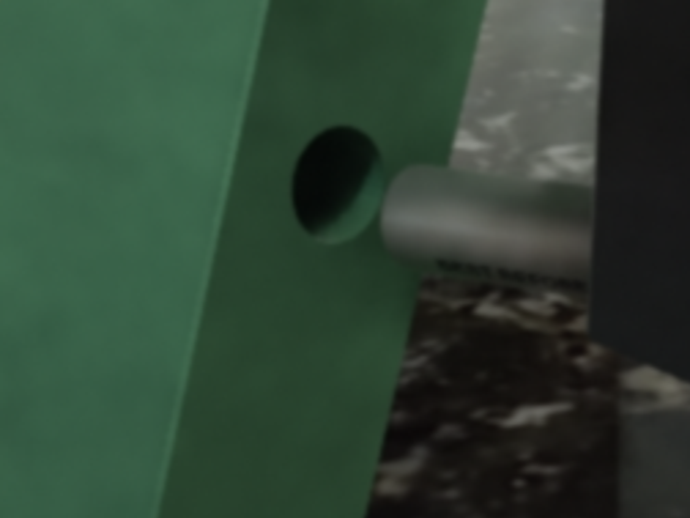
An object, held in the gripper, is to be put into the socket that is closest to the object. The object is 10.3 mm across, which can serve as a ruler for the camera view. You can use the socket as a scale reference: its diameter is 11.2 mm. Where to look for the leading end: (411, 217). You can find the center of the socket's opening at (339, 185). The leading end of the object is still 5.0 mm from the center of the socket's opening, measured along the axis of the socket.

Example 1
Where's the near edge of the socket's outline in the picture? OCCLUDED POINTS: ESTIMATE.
(294, 170)
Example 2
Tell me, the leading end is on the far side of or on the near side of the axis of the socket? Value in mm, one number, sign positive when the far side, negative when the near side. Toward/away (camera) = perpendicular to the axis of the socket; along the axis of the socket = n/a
+5.0
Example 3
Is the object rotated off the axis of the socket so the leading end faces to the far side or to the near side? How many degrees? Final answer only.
near side, 5°
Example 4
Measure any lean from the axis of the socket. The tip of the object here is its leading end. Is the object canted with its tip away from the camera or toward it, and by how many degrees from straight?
Tip toward the camera, 5°
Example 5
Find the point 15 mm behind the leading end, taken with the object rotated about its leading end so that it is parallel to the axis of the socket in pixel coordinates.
(527, 254)
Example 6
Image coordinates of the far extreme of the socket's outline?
(381, 198)
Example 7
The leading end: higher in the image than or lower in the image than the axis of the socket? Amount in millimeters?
lower, 0.8 mm
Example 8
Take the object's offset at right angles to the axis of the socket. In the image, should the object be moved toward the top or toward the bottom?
Top
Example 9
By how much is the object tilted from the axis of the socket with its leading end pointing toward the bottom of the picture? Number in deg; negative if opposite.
+8
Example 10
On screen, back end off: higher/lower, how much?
Higher, 8°
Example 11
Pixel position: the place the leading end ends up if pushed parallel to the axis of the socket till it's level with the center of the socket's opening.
(374, 205)
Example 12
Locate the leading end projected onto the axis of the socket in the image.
(376, 197)
